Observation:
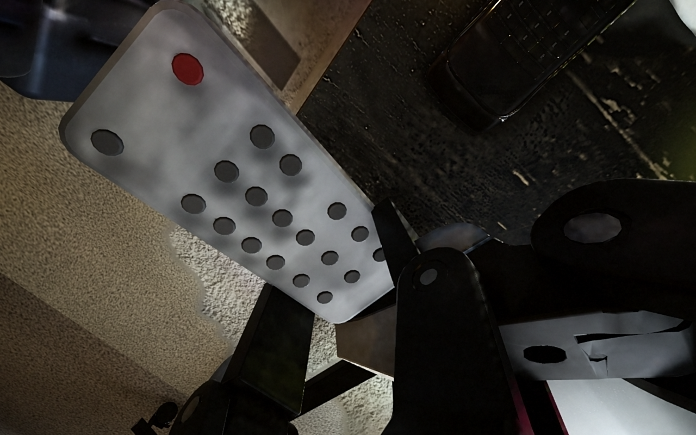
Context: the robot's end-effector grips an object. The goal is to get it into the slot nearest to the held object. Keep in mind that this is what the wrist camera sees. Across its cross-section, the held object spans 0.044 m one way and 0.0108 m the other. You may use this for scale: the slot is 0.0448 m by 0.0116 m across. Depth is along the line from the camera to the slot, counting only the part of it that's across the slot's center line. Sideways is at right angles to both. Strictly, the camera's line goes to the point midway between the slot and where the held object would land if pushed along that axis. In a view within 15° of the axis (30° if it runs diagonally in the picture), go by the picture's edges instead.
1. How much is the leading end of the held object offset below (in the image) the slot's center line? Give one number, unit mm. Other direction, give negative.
2.4
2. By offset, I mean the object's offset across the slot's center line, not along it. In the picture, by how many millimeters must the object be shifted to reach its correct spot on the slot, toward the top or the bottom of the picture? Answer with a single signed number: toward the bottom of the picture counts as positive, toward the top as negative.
-2.4 mm
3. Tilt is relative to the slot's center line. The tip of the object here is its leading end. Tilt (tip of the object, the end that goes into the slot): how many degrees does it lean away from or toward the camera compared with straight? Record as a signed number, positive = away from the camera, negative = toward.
-8.7°
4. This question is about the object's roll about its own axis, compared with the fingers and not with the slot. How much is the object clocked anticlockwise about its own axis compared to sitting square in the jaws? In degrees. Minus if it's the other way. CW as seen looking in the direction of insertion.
5.8
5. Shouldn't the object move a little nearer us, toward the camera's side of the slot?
No
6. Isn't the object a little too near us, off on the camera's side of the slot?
Yes
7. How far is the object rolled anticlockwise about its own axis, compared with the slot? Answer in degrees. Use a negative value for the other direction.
11.1
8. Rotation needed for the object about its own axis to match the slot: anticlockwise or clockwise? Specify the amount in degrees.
11.1 degrees clockwise
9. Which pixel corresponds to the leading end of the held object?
(376, 290)
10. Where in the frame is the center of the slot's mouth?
(388, 293)
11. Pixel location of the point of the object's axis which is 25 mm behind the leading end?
(337, 256)
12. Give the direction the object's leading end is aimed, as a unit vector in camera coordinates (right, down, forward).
[0.62, 0.63, 0.47]
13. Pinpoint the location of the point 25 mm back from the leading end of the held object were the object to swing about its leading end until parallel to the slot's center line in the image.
(342, 261)
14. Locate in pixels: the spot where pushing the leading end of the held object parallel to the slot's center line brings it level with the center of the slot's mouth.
(398, 310)
